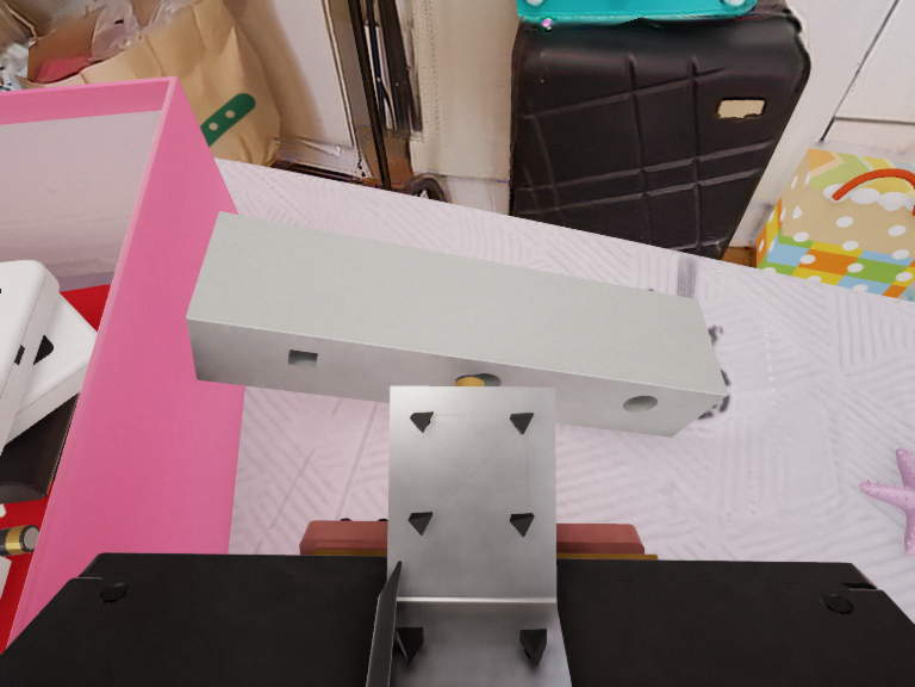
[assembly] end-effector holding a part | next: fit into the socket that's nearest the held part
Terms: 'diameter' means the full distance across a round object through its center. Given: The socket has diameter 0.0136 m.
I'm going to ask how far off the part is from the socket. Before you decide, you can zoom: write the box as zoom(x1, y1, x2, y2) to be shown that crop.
zoom(420, 290, 550, 420)
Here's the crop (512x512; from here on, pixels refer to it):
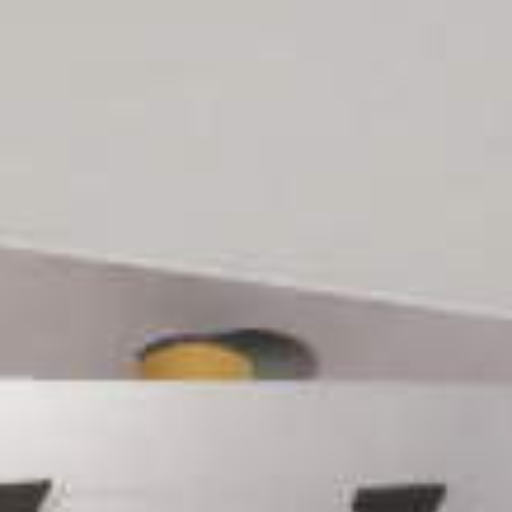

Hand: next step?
Tilt the part's rear end 3° nearer to the camera, pivoting on its leading end. Shift the part 4.9 mm to the right and 9.8 mm further from the camera. Then slide it straight in.
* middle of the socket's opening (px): (246, 367)
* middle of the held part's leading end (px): (192, 359)
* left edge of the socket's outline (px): (174, 369)
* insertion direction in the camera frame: [-0.01, -0.82, 0.57]
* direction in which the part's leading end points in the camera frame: [0.00, -0.85, 0.53]
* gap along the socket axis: 4.8 mm
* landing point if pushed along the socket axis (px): (191, 314)
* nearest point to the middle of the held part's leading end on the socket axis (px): (248, 411)
